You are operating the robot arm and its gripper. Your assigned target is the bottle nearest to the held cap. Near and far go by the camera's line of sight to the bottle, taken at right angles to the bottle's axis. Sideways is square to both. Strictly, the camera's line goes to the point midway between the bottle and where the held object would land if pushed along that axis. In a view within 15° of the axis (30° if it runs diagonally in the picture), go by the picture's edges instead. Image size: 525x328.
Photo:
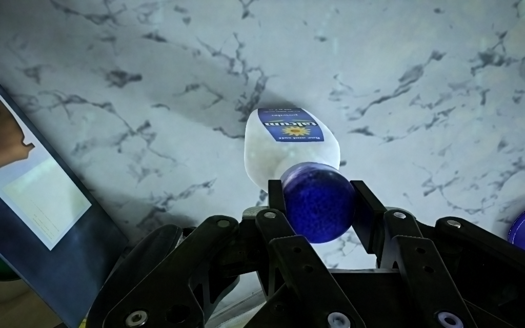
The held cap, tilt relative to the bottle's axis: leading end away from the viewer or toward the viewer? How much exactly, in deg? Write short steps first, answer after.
Leading end at [313, 198]
10 mm back along its center line: [317, 205]
If it were straight, that would be at [318, 207]
The difference has a component of 2.3 px toward the viewer
At about 1.66 px/mm, that's 2.3 / 1.66 = 1.4 mm
Its back end leans asin(1.4 / 10) = 8° that way, so its leading end points away from the viewer
Answer: 8° away
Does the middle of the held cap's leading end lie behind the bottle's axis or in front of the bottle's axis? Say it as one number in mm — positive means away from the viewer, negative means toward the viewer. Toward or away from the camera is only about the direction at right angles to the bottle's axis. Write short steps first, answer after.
Leading end at [313, 198], bottle at [306, 189]
Gap along the axis ≈ 16.3 mm
Pushed straight on, it lands at [307, 185]
Its miss has a component of 3.8 px toward the viewer
Scale that way ≈ 1.47 px/mm
Offset = 3.8 / 1.47 = 2.6 mm
Answer: -2.6
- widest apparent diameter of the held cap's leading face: 74 px
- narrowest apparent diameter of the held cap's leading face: 67 px
